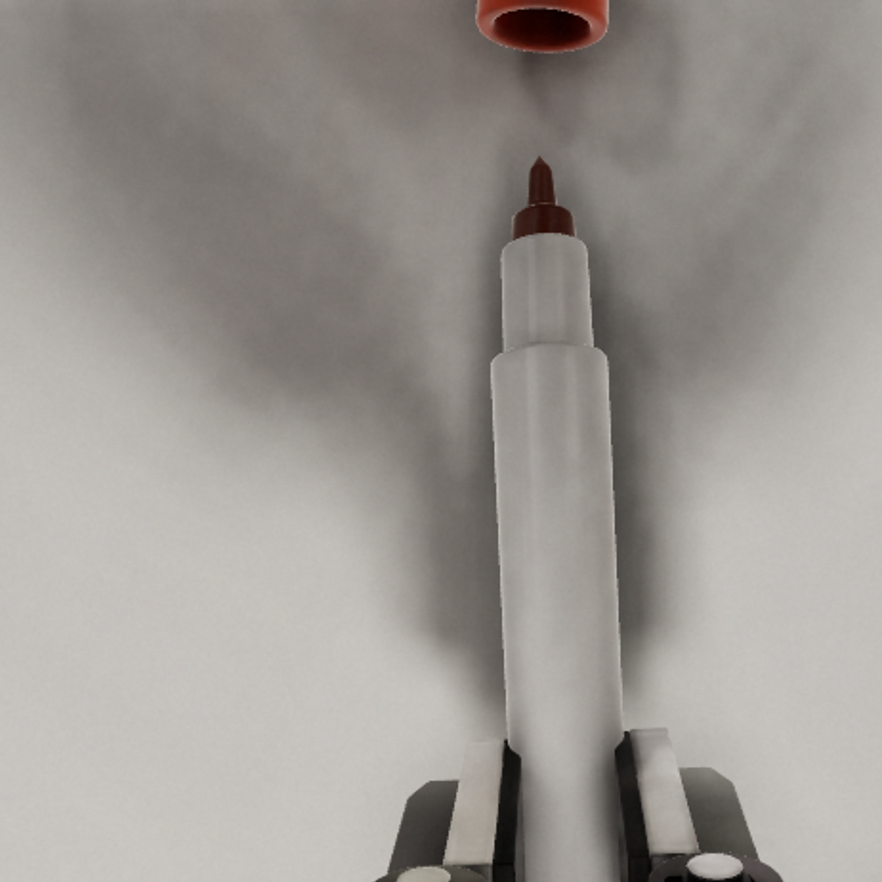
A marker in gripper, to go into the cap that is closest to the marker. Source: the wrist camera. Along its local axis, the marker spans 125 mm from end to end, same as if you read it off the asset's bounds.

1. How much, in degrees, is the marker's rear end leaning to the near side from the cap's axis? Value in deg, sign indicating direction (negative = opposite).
13

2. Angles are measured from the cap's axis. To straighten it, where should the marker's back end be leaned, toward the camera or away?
It should be leaned away from the camera.

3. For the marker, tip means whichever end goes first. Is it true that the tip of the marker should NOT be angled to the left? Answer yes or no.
yes

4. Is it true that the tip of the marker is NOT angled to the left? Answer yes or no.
no
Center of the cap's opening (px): (541, 29)
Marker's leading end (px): (539, 155)
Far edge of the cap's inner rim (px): (541, 47)
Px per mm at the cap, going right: 8.0
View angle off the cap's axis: 71°
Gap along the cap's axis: 14.3 mm
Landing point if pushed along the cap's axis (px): (544, 28)
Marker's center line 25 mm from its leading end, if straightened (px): (531, 361)
